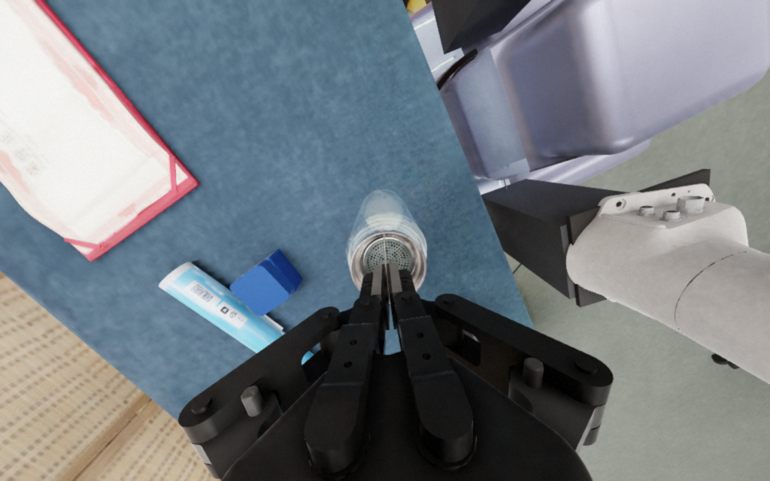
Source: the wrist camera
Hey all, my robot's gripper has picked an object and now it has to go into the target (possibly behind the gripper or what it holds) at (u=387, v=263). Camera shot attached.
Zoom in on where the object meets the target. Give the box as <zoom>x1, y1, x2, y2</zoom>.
<zoom>310, 190, 450, 330</zoom>
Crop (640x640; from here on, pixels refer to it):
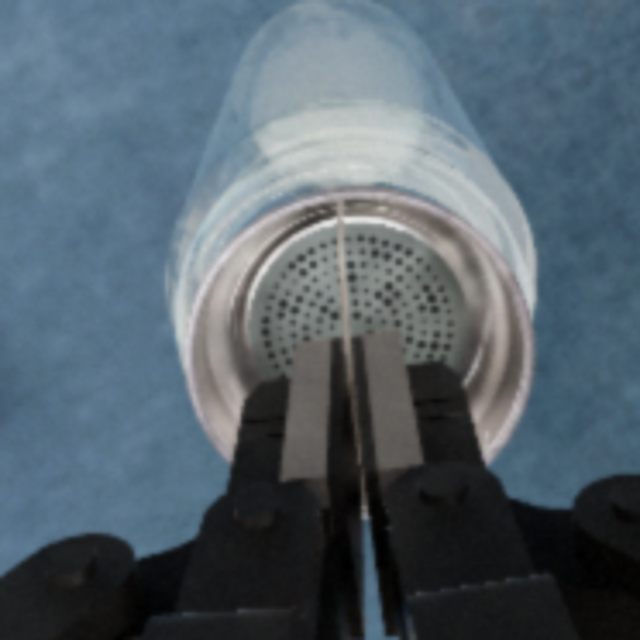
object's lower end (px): (357, 327)
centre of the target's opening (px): (355, 333)
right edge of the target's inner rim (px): (514, 317)
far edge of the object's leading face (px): (370, 451)
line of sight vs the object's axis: 19 deg
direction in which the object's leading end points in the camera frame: [0.00, -0.24, 0.97]
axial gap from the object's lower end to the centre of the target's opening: 4.4 mm
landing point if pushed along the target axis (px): (356, 316)
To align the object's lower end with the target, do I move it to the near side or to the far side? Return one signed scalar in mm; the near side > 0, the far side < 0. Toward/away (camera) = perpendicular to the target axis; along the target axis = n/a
-3.0
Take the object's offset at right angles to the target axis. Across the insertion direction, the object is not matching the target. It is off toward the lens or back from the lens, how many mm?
Toward the lens, 3.0 mm.
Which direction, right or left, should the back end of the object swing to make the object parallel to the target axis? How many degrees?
right, 1 deg
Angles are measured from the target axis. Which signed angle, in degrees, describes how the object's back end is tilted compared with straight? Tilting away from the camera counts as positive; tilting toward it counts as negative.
-5°
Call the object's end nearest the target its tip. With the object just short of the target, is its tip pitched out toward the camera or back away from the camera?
Back away from the camera
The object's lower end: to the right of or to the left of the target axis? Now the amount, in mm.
right, 0.5 mm
